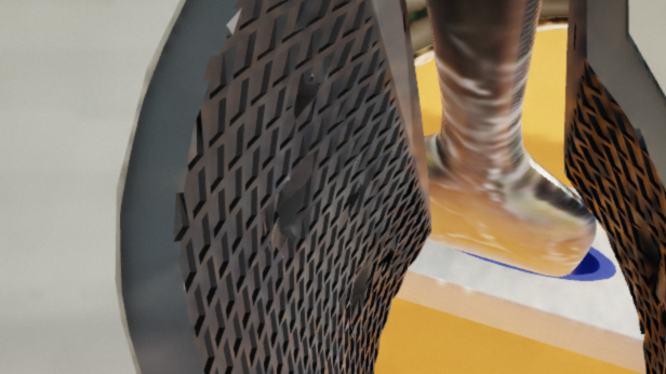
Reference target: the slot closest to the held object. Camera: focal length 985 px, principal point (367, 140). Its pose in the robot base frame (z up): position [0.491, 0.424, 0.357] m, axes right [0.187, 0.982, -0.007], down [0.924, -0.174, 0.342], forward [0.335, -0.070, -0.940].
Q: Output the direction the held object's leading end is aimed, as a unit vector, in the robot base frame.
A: [0.63, -0.02, -0.78]

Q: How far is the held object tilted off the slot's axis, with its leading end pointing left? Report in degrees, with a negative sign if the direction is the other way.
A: 1

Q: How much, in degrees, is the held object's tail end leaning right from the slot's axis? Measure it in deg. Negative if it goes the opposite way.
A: 1

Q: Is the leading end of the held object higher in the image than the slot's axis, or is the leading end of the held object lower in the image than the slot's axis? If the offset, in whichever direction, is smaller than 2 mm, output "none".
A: lower

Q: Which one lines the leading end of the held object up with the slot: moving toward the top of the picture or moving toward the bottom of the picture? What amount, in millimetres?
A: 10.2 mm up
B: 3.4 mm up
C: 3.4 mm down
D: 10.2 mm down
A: A

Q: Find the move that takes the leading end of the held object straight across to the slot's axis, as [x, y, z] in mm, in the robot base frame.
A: [-7.0, 8.2, -5.8]

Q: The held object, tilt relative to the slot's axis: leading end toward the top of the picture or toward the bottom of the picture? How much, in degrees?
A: 0°

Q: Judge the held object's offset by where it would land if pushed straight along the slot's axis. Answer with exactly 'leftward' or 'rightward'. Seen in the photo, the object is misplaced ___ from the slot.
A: leftward

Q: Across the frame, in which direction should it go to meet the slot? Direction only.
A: right

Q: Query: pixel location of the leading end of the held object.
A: (480, 256)

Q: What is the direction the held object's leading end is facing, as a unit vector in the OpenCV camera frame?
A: [0.11, 0.32, 0.94]

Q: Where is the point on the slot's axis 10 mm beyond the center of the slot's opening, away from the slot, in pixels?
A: (509, 231)

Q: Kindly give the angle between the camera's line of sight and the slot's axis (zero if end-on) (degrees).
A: 13

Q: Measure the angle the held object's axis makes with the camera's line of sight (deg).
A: 12

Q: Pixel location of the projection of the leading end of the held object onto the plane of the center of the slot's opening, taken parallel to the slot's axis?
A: (482, 283)

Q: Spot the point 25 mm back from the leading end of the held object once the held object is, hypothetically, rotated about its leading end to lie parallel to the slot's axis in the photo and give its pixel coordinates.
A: (478, 227)
